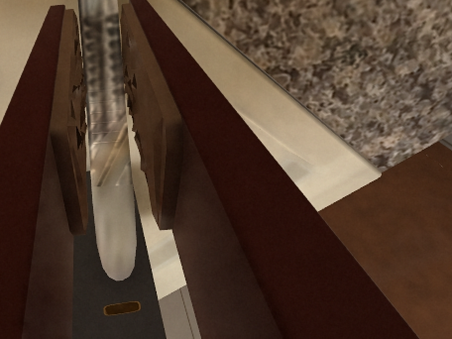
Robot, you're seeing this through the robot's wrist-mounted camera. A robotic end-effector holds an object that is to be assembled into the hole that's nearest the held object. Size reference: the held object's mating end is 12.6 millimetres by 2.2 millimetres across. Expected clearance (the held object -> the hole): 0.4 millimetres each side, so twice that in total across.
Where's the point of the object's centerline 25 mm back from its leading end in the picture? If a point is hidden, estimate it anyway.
(115, 222)
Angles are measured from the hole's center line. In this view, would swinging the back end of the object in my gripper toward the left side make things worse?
No
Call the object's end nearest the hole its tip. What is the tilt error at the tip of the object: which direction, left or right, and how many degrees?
Left, 9.5°
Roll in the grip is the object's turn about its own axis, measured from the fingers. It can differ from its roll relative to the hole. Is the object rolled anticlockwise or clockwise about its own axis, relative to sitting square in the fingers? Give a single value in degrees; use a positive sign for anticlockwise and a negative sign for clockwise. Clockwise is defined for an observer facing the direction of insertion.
-1.3
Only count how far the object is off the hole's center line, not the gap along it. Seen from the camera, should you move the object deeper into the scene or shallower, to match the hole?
Deeper
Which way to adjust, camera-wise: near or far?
Far.
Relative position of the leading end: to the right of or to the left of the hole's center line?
right
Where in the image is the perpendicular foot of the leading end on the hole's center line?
(109, 272)
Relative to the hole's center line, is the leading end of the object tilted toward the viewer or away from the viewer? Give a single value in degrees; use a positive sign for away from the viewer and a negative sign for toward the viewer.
-9.3
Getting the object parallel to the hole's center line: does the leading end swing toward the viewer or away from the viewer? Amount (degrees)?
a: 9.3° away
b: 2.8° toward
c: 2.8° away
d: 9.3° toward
a
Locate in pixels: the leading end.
(119, 278)
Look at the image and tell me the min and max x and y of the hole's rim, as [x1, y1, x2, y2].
[105, 302, 139, 314]
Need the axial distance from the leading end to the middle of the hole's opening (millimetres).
29.5 mm
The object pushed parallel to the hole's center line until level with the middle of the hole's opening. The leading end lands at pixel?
(130, 314)
